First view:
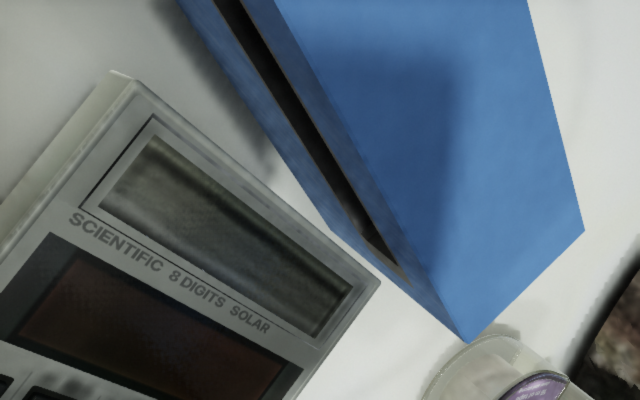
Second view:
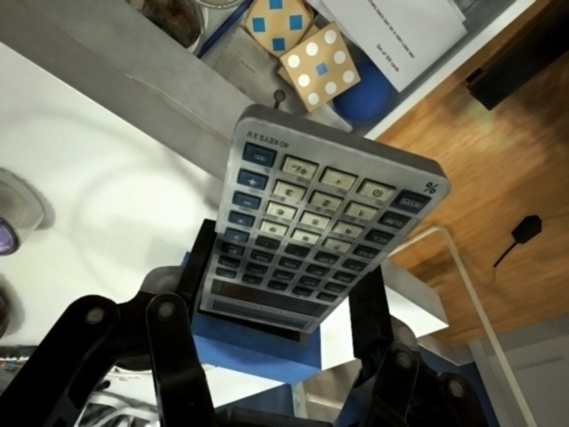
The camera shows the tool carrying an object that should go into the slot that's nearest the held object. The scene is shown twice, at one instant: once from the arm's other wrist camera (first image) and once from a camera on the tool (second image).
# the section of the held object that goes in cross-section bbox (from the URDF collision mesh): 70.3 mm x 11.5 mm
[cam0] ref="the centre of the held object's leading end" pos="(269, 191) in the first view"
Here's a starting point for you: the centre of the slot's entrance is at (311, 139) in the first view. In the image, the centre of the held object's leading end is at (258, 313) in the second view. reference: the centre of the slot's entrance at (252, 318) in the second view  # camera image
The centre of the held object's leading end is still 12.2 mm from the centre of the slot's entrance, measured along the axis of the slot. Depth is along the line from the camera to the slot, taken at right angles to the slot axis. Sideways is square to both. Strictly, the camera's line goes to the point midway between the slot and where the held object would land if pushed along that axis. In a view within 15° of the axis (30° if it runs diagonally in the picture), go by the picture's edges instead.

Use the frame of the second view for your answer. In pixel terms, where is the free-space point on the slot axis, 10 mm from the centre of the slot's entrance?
(258, 311)

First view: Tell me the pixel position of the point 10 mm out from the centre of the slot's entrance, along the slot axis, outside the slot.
(270, 174)

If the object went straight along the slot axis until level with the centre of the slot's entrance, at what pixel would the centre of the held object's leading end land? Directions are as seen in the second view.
(250, 321)

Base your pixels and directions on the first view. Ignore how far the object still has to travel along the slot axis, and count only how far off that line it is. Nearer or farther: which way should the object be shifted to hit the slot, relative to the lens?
Farther

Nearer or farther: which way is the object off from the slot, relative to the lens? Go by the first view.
Nearer

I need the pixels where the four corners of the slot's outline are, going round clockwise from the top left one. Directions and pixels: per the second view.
(202, 292), (300, 323), (299, 342), (196, 312)

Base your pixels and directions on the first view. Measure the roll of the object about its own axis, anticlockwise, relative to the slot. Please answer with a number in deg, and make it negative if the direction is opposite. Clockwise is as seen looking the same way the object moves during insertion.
-1

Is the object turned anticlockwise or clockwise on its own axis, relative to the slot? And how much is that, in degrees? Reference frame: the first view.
Clockwise, 1°

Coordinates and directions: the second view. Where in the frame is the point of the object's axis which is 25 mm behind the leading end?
(267, 296)

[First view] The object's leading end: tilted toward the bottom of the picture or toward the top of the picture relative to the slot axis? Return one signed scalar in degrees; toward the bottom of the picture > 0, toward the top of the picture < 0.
-12

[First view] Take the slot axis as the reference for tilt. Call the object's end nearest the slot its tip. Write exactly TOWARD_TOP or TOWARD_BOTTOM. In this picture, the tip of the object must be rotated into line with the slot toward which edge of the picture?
TOWARD_BOTTOM

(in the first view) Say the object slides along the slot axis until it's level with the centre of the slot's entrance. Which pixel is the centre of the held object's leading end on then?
(320, 147)

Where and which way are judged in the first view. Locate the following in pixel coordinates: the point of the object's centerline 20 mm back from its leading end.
(200, 280)

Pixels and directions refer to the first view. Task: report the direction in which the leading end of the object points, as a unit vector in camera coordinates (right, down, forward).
[0.60, -0.79, 0.08]

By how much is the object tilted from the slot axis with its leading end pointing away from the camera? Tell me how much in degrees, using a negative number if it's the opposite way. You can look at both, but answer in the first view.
-4

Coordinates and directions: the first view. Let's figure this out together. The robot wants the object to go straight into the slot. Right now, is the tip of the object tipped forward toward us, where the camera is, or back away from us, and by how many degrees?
Forward toward us, 4 degrees.
